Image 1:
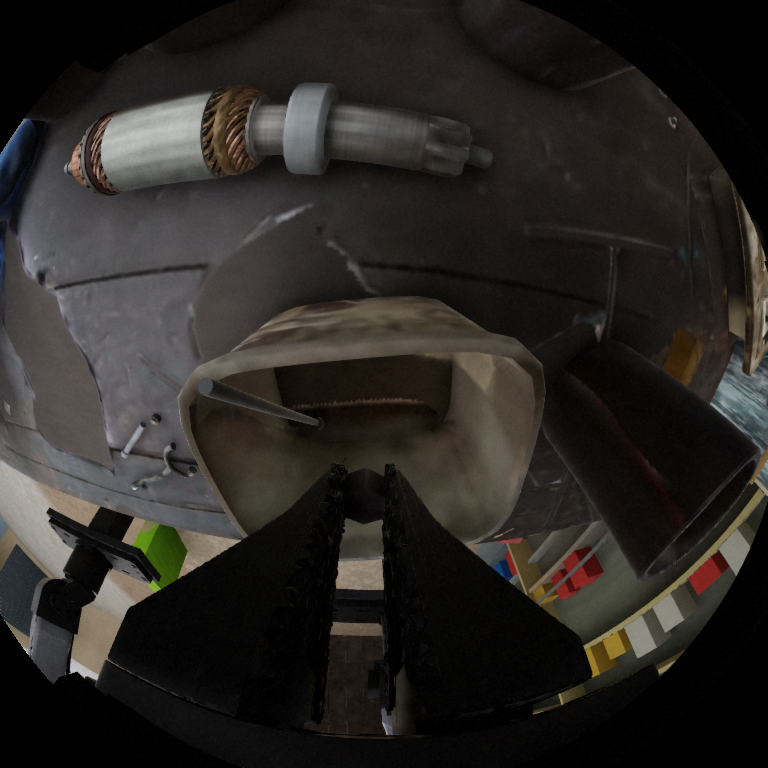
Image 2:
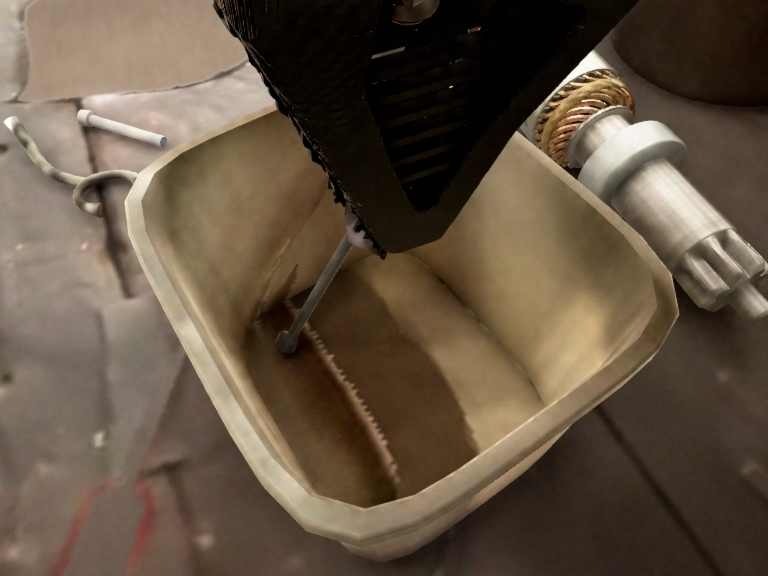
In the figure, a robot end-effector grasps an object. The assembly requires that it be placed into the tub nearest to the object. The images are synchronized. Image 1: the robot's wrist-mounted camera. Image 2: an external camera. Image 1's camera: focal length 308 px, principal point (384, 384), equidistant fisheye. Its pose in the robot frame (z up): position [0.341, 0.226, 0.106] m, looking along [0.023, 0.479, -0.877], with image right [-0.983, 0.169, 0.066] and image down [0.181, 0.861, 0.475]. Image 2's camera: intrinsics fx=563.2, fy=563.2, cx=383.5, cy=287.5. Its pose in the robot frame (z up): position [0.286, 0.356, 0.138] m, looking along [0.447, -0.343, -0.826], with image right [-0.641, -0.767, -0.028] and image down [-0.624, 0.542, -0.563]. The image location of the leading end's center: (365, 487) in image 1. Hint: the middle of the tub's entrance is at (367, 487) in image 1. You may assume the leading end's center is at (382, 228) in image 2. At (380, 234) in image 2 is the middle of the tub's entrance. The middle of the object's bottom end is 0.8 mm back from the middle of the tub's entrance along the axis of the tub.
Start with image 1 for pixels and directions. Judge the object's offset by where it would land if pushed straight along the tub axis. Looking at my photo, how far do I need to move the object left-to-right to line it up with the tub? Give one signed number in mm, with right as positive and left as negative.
+0.9 mm
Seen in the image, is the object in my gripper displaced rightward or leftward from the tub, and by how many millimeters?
Leftward, 0.9 mm
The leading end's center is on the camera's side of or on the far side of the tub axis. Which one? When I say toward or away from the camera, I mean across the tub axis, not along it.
Camera's side
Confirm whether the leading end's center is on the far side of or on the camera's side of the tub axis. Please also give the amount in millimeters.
Camera's side, 1.0 mm
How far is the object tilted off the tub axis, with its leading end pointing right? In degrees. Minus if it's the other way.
4
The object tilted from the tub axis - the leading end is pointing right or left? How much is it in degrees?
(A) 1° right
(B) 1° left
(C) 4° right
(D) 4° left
C
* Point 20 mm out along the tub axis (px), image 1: (369, 535)
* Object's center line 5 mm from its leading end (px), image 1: (364, 498)
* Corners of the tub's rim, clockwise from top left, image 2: (116, 180), (409, 55), (700, 300), (326, 565)
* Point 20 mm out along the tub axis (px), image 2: (377, 174)
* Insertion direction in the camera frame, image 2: [0.03, 0.56, 0.83]
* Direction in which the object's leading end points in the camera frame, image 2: [0.04, 0.62, 0.78]
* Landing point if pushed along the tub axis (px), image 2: (382, 230)
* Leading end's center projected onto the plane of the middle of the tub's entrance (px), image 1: (364, 485)
